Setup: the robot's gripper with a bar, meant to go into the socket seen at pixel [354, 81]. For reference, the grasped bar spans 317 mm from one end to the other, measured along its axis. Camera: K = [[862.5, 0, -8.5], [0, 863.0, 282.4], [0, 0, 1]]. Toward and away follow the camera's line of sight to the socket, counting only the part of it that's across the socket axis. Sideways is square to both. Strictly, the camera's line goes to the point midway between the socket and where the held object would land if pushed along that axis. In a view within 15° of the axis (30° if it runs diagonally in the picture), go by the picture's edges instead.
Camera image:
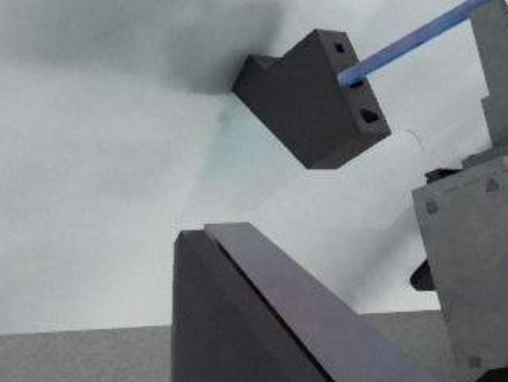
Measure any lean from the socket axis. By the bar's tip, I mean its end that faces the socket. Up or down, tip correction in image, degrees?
Down 7°
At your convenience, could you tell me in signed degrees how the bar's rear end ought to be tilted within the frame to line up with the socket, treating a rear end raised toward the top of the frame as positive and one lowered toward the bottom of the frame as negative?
+7°
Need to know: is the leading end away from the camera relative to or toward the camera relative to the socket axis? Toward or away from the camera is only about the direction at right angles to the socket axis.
Toward
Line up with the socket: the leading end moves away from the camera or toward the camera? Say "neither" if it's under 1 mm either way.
Away
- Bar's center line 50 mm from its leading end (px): (423, 36)
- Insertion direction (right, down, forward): [-0.44, 0.39, 0.81]
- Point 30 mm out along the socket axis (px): (396, 50)
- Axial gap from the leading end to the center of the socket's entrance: 2.3 mm
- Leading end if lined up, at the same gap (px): (357, 79)
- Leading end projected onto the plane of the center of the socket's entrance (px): (342, 83)
